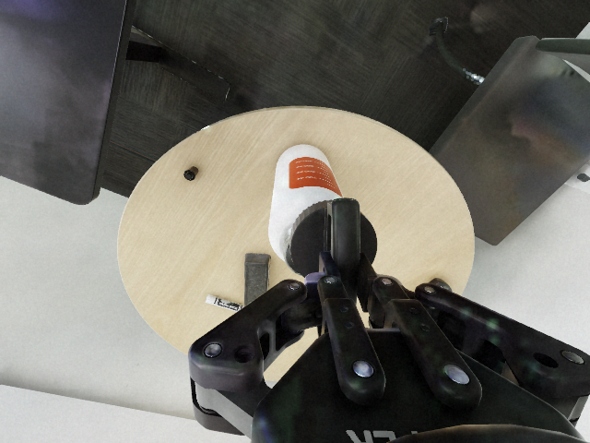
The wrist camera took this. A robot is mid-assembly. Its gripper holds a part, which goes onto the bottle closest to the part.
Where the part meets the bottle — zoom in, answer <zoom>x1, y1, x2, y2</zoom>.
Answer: <zoom>180, 130, 420, 370</zoom>
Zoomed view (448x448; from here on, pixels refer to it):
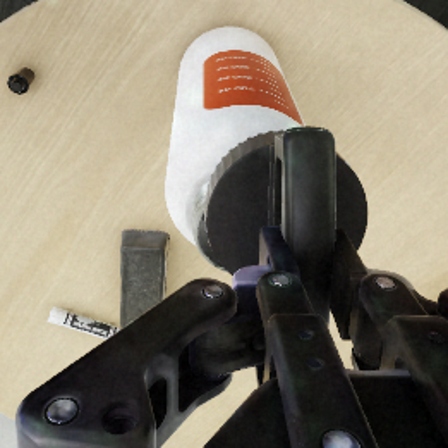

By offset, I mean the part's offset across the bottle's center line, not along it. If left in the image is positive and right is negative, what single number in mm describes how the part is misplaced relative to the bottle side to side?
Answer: -15.8 mm

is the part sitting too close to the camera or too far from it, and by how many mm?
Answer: too close to the camera, 21.9 mm

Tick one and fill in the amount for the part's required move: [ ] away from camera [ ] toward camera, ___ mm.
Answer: Away from camera, 21.9 mm

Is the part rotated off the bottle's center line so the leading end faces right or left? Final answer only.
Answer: Left

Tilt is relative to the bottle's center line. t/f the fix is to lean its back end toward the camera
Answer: false

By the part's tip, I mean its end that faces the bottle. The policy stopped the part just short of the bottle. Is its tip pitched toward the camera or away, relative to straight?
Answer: Its tip is pitched away from the camera.

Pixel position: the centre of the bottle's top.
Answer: (251, 234)

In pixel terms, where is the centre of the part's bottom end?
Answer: (279, 203)

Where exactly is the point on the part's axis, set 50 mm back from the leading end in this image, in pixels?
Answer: (300, 253)

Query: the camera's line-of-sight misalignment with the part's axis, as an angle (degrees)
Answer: 23 degrees

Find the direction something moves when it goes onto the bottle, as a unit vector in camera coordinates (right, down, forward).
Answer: [-0.02, -0.51, 0.86]

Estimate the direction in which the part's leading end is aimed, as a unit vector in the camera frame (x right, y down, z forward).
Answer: [-0.02, -0.29, 0.96]

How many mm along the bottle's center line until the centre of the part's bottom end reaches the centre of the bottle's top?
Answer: 8.8 mm

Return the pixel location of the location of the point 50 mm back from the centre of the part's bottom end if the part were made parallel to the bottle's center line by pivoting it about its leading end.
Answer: (297, 281)

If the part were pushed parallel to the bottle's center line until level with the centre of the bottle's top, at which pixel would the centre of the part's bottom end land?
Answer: (276, 192)
